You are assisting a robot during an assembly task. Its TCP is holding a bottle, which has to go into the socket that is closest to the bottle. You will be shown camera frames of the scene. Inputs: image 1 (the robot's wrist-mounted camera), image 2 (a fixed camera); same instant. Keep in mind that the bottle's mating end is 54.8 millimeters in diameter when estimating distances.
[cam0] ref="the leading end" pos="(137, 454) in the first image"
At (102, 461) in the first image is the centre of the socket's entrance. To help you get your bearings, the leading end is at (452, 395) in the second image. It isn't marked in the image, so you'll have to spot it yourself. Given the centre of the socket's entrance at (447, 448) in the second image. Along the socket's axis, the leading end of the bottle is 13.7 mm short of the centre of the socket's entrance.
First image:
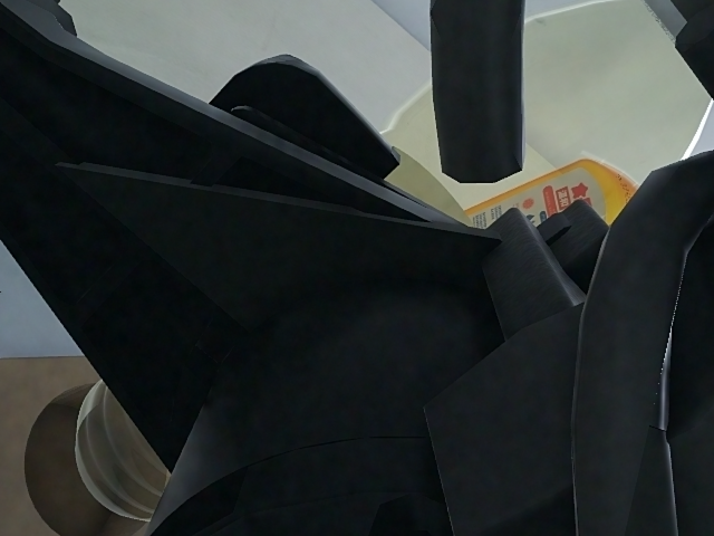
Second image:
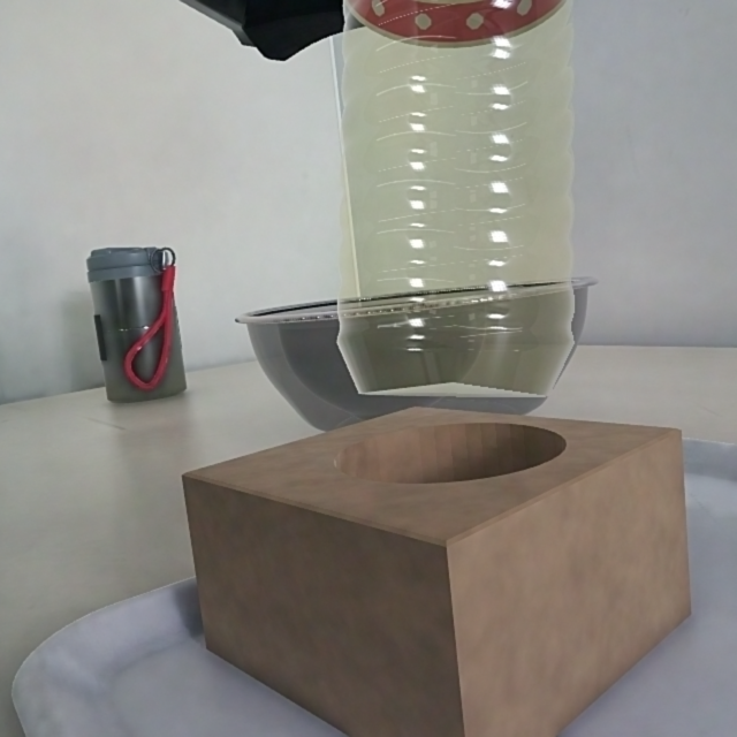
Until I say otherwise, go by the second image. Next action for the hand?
Swing the bottle's tail end 6° left and 11° towards the camera, pivoting on its leading end. Shift the bottle 2 mm left and 4 mm away from the camera. Then guide it straight in.
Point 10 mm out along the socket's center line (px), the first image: (119, 455)
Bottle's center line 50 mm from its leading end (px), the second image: (454, 185)
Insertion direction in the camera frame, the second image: [0.11, 0.99, 0.12]
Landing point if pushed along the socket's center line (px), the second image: (458, 451)
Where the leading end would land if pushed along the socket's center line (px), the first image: (113, 462)
